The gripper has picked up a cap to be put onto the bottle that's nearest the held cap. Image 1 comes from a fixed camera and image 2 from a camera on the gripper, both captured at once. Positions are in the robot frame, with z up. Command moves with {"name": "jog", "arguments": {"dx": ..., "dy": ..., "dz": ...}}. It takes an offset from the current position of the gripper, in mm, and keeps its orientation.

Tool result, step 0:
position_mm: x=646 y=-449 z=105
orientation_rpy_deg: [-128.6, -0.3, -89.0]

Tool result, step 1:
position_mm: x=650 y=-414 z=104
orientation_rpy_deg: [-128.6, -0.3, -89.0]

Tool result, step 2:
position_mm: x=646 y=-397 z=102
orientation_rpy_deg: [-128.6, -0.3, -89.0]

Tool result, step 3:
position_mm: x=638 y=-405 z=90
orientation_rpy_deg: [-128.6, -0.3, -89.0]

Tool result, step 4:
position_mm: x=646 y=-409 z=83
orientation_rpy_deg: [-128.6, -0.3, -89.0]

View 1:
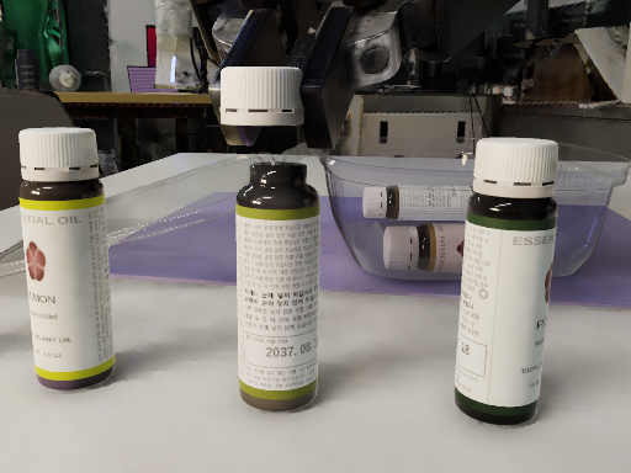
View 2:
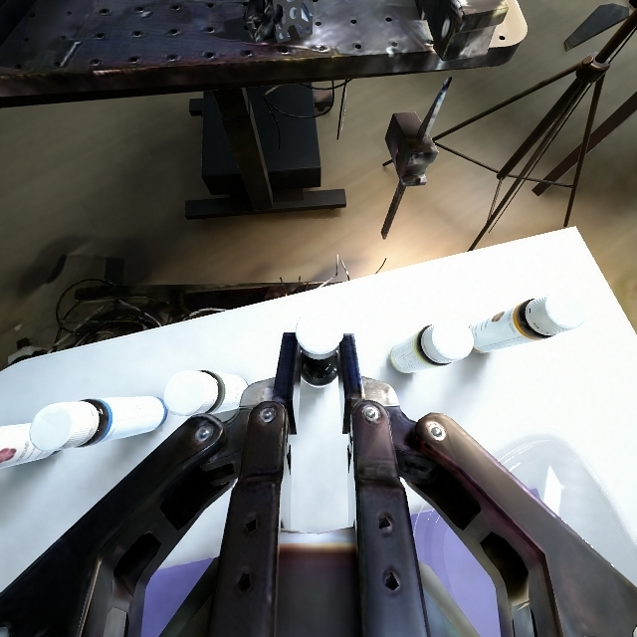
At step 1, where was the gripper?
x=650 y=-414 z=104
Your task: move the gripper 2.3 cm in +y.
{"name": "jog", "arguments": {"dx": 0, "dy": 23, "dz": 0}}
